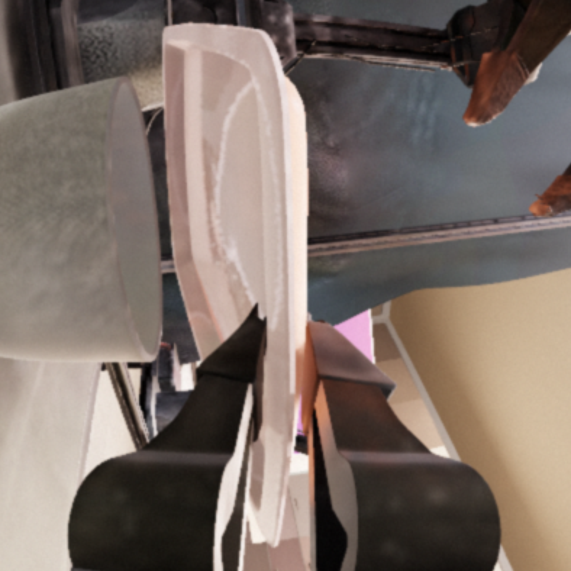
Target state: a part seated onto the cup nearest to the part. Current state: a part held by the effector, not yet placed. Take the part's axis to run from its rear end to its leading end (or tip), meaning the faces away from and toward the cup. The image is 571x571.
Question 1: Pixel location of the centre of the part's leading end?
(190, 218)
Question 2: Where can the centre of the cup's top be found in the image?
(141, 217)
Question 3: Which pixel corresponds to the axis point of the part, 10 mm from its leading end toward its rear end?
(215, 215)
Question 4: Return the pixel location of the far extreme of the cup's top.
(158, 216)
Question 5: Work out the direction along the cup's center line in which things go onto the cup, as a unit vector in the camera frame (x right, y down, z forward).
[-0.99, 0.10, -0.11]
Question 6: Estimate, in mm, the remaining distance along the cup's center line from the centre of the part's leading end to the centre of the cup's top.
22 mm
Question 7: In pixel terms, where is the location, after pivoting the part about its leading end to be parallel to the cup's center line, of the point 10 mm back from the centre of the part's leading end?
(215, 215)
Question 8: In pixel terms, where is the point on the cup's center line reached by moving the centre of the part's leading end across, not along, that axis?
(192, 212)
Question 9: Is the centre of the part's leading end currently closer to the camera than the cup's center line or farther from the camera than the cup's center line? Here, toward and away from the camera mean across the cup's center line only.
Closer
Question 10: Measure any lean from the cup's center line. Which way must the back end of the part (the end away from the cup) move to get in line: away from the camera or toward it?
Toward it
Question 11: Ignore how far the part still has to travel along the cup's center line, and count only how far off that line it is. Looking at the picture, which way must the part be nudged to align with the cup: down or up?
Up
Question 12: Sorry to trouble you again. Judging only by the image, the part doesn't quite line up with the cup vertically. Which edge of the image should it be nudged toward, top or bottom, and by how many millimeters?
Top, 2 mm
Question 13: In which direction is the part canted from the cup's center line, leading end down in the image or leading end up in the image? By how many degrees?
0.0°
